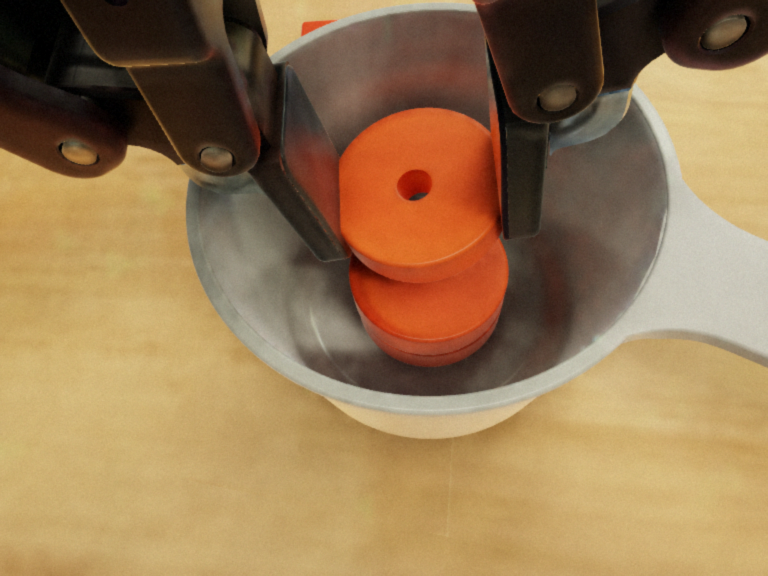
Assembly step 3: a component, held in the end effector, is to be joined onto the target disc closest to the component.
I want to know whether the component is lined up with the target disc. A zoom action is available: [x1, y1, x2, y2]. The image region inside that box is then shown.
[260, 60, 650, 450]
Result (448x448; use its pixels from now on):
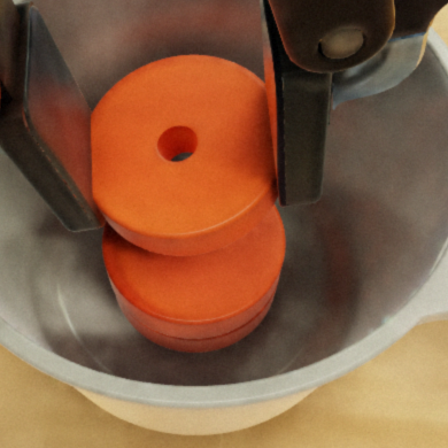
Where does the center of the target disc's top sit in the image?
(192, 236)
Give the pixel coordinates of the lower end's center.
(187, 166)
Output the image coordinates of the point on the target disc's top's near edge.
(194, 324)
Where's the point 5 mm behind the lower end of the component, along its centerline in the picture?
(183, 154)
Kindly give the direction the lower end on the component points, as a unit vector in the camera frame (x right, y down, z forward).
[0.22, 0.34, 0.92]
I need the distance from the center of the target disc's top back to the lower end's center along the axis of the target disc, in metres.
0.012 m
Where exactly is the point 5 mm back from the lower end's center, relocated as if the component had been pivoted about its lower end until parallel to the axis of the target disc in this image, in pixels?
(187, 151)
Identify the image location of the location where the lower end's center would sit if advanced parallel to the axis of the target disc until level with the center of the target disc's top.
(188, 198)
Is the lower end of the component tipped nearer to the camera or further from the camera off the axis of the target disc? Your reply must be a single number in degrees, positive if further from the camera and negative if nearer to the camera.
5
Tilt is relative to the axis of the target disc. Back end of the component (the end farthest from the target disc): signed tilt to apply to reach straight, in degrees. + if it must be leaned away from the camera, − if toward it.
5°
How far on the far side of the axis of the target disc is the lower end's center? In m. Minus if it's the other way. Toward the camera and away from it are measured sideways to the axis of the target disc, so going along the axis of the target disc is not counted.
0.009
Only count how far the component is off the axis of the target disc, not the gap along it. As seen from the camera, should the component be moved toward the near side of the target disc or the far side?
near
